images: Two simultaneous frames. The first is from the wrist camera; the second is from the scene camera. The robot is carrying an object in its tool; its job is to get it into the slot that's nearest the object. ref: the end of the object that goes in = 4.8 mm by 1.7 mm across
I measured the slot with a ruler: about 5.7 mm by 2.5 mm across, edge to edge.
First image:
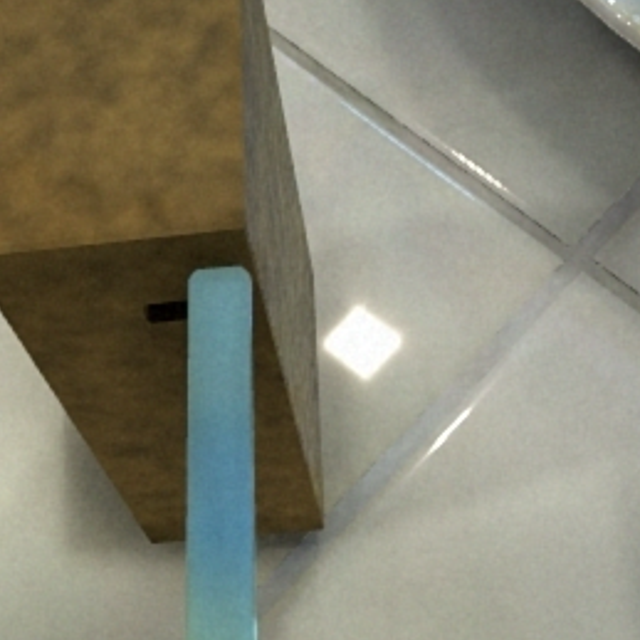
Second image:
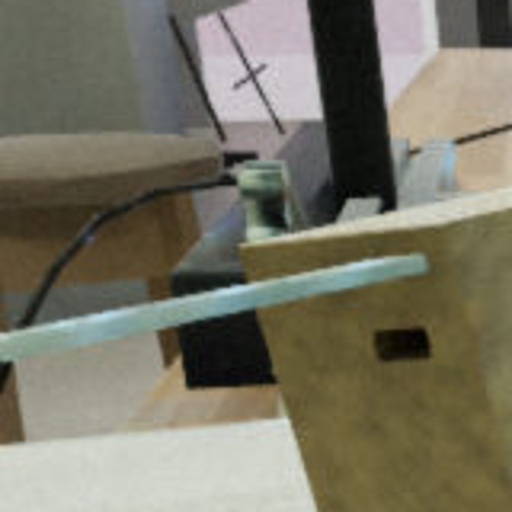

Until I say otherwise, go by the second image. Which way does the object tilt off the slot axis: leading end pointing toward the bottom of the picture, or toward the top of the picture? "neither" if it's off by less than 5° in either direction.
neither
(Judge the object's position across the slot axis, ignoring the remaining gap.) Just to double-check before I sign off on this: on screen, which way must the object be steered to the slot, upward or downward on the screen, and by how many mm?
Downward, 5.7 mm
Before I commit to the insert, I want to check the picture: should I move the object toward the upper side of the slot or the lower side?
Move it toward the lower side in the picture.
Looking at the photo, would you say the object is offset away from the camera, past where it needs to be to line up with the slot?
No
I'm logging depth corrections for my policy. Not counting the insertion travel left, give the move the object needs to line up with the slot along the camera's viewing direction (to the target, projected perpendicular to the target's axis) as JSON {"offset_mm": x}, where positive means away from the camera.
{"offset_mm": 5.8}
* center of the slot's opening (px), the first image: [177, 311]
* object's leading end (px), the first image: [219, 273]
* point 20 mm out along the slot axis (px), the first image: [177, 529]
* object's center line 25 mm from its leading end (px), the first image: [220, 572]
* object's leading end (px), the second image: [407, 263]
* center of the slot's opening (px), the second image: [401, 345]
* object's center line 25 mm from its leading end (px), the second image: [73, 342]
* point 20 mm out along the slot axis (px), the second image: [160, 419]
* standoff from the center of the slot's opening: 1.9 mm
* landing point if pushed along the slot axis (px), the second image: [427, 258]
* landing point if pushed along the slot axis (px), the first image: [219, 252]
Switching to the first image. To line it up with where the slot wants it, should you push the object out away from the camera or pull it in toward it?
Push out
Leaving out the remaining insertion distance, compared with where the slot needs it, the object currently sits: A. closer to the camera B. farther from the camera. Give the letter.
A
